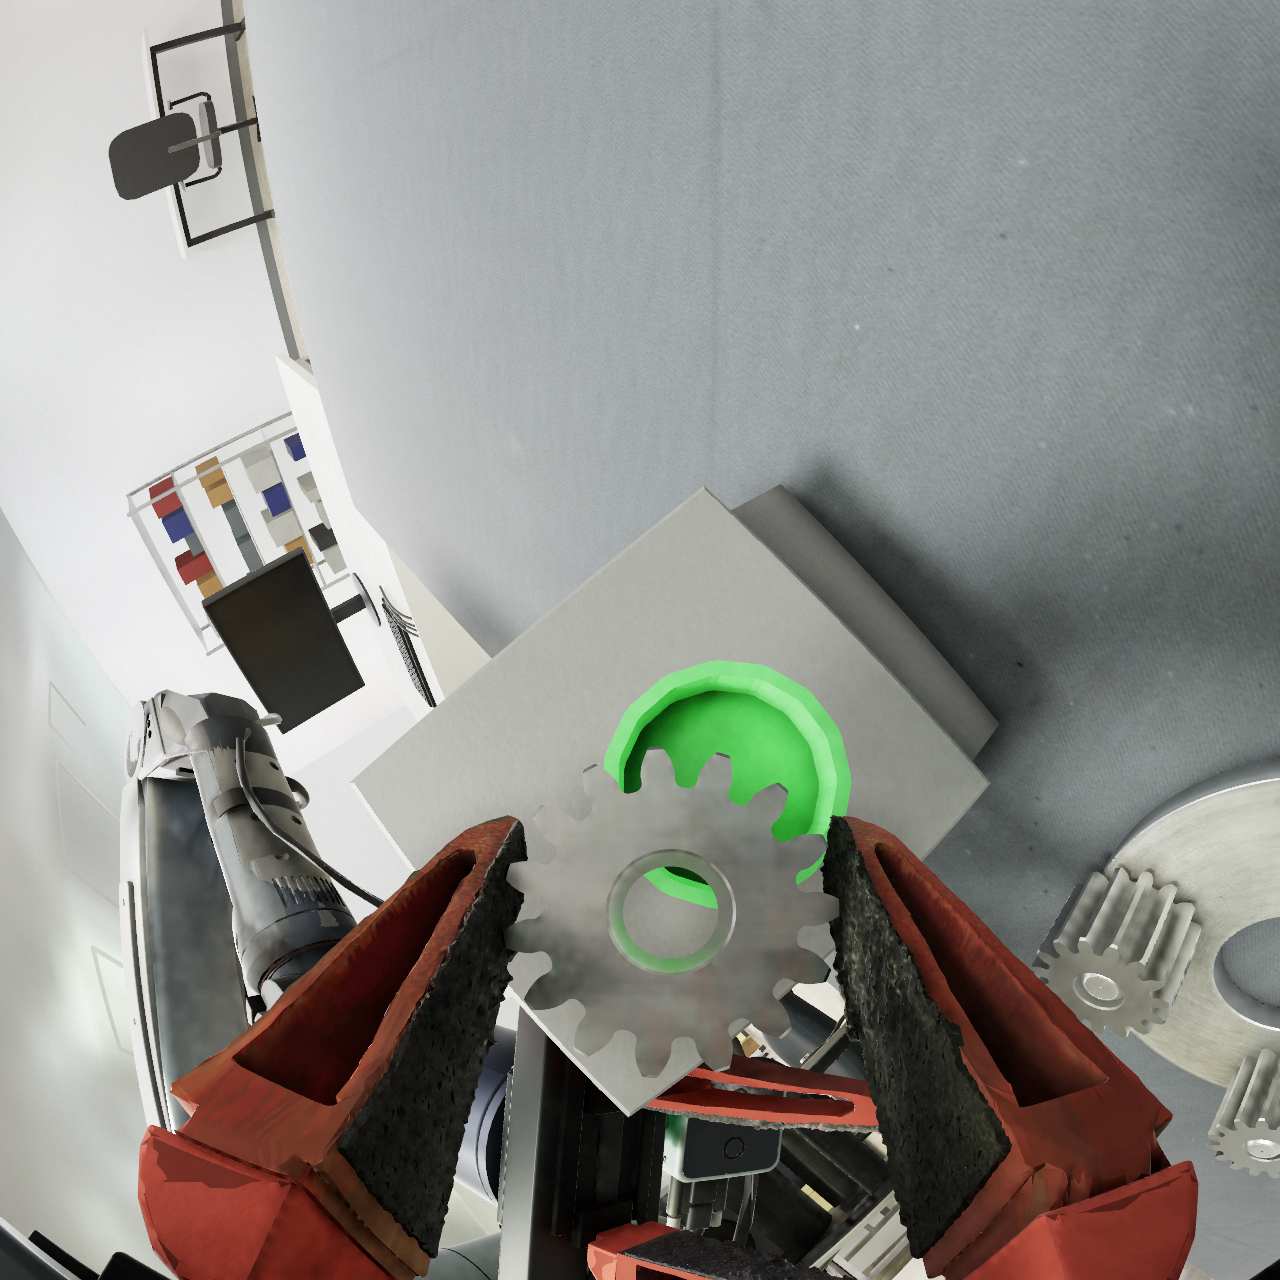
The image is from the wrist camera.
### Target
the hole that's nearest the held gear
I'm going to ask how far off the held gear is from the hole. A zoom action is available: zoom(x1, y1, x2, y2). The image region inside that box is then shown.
zoom(420, 550, 1100, 1230)
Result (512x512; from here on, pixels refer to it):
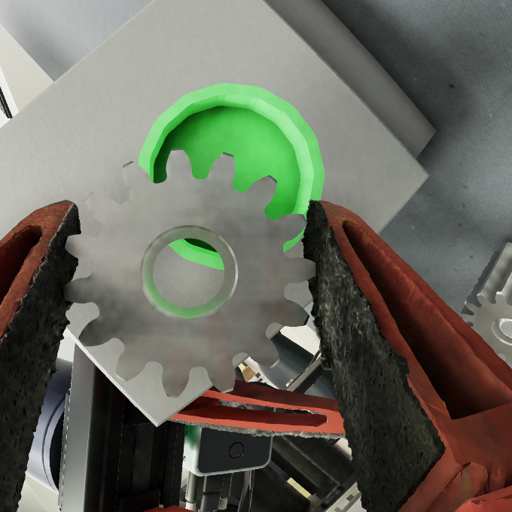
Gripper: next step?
Swing the held gear's tail end 8 degrees toward the bottom of the picture, pivoting on its leading end. Move the held gear 11.6 mm right and 22.2 mm toward the top of the picture. Then push it straight in.
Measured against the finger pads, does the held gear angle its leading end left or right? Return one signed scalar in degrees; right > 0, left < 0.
0
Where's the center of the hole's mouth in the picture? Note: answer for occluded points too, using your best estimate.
(232, 175)
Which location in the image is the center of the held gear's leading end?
(188, 272)
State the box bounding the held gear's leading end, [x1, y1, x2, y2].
[90, 177, 288, 368]
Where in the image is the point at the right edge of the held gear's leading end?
(288, 269)
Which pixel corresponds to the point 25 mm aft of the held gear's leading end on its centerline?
(188, 272)
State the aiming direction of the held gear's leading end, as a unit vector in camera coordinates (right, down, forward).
[0.05, 0.41, 0.91]
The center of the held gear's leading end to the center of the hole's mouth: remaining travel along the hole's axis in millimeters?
Hard to tell when looking along the axis: about 14 to 28 mm. A look from the side would help.
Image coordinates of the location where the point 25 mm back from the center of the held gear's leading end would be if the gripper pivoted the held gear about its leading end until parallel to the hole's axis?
(189, 294)
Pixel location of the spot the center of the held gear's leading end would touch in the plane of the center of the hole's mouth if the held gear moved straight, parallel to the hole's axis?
(188, 261)
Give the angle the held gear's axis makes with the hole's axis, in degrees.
8 degrees
